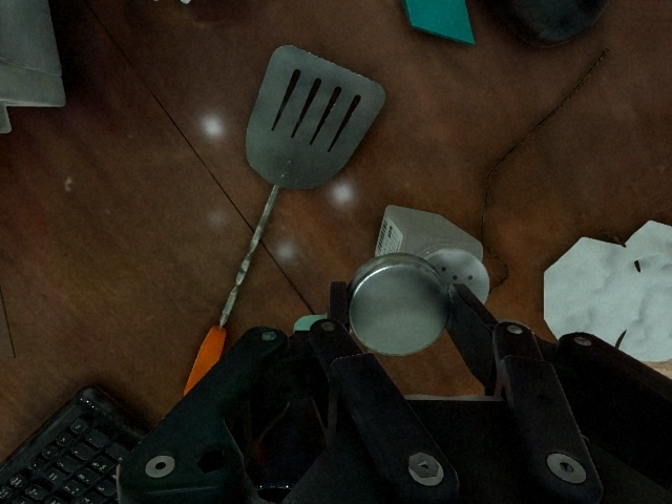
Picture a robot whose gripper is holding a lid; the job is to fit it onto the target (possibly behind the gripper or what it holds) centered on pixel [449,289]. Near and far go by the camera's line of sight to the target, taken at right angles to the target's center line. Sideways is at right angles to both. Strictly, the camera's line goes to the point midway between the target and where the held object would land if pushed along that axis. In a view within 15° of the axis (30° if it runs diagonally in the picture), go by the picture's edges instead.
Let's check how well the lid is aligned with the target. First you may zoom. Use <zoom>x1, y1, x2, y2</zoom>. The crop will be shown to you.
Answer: <zoom>210, 120, 590, 500</zoom>
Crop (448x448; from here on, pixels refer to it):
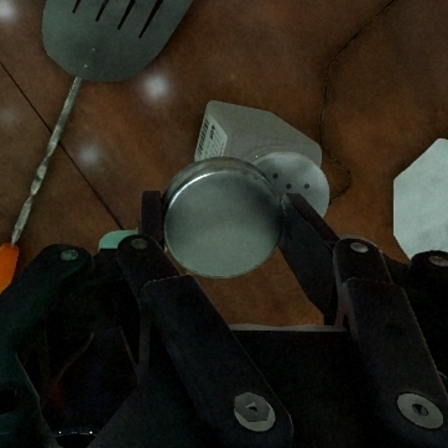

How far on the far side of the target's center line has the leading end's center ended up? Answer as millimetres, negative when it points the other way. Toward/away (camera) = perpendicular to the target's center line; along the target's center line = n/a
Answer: -15.4

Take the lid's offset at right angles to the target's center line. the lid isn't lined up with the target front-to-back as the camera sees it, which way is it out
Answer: forward, toward the camera
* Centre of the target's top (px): (281, 200)
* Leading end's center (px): (218, 212)
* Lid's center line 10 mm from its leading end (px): (223, 225)
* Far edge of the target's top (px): (302, 238)
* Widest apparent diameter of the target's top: 99 px
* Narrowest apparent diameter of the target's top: 86 px
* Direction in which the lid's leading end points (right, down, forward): [-0.01, -0.31, 0.95]
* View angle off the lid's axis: 27°
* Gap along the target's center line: 14.6 mm
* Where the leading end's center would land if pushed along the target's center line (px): (212, 197)
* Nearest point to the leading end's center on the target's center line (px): (293, 215)
